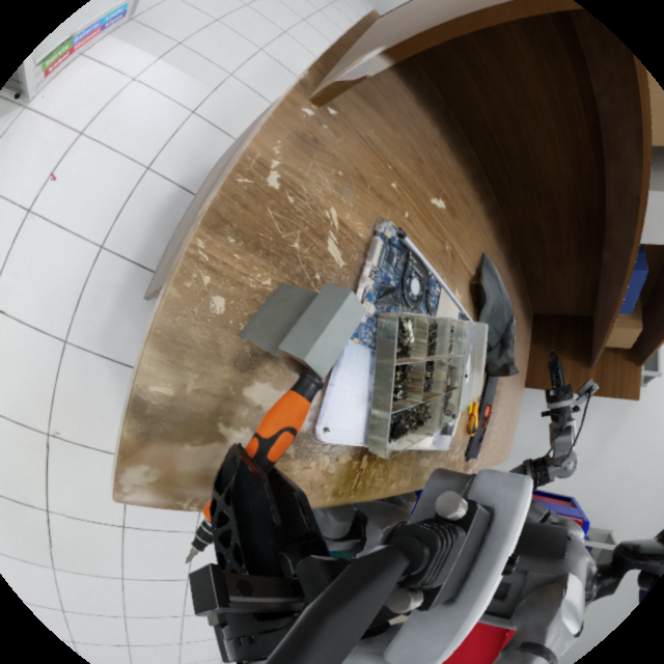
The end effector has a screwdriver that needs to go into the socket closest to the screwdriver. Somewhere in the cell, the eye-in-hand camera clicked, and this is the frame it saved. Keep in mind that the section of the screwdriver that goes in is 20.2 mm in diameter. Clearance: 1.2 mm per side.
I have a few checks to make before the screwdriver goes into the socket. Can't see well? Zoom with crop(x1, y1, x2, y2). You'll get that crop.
crop(200, 330, 370, 500)
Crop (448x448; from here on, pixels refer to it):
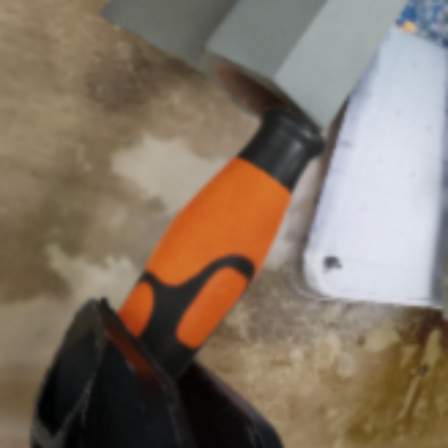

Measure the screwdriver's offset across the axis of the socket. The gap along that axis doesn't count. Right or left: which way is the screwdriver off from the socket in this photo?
It's off to the right.

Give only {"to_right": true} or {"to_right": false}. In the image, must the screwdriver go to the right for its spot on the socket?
{"to_right": false}

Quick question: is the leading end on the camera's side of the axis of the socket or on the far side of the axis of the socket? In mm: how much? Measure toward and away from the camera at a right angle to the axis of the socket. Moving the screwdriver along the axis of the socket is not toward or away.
Can't tell exactly from this view: probably between 14.0 mm to the camera's side and 3.0 mm to the camera's side. A closer look or another angle would help.

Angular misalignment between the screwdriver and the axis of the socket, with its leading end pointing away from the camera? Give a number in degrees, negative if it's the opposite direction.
-1
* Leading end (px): (299, 123)
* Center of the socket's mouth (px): (257, 98)
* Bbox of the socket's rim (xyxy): [217, 67, 299, 127]
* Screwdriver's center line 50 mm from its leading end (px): (166, 319)
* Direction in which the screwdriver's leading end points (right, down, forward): [0.52, -0.75, 0.40]
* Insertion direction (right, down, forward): [0.51, -0.75, 0.42]
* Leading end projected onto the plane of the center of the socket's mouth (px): (304, 114)
